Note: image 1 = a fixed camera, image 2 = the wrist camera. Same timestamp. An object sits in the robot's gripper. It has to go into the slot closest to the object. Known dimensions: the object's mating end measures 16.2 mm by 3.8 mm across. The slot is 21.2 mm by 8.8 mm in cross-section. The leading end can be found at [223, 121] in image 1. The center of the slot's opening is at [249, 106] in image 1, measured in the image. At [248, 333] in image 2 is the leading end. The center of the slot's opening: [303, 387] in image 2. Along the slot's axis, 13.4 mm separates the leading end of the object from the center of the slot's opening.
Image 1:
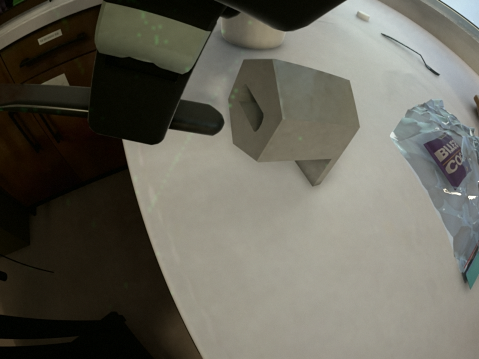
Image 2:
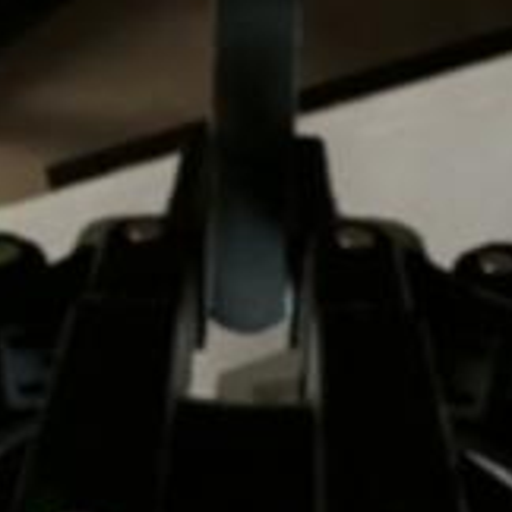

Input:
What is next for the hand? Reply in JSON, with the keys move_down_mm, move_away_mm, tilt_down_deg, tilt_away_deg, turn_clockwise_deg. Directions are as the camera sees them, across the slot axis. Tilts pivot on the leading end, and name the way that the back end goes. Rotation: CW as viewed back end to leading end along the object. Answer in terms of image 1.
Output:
{"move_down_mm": -5.7, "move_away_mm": 7.1, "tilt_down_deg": 10, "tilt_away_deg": -6, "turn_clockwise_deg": 11}
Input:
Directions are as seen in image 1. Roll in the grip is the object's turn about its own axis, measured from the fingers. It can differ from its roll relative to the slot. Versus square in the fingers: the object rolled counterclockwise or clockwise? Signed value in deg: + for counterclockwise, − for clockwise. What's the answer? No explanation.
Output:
9
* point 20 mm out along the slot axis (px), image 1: [198, 104]
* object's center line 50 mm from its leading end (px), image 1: [69, 99]
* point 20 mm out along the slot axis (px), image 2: [290, 296]
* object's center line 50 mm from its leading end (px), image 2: [255, 80]
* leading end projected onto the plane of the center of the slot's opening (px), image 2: [258, 392]
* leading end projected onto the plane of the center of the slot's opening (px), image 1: [258, 122]
